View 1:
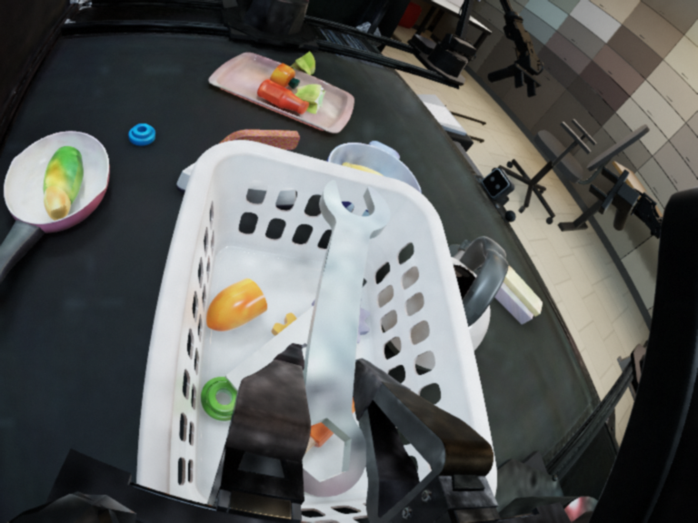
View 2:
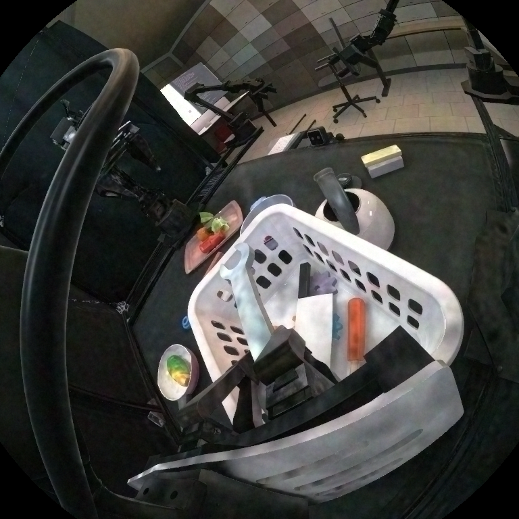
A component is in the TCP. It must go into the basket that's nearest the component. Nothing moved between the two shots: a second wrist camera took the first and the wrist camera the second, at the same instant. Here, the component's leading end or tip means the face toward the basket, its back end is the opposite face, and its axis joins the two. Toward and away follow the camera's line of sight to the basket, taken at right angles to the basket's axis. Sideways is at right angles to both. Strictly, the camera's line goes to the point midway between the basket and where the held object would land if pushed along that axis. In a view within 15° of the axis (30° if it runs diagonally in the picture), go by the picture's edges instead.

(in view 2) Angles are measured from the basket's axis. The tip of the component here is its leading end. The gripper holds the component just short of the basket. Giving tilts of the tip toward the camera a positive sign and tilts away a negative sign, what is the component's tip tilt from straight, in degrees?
+4°

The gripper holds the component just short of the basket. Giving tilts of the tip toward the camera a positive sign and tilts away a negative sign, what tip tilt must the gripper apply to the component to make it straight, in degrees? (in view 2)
-4°

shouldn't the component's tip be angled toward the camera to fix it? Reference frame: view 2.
no

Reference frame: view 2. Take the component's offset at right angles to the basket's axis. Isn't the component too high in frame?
No

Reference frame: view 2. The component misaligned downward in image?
Yes

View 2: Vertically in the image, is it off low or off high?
Low
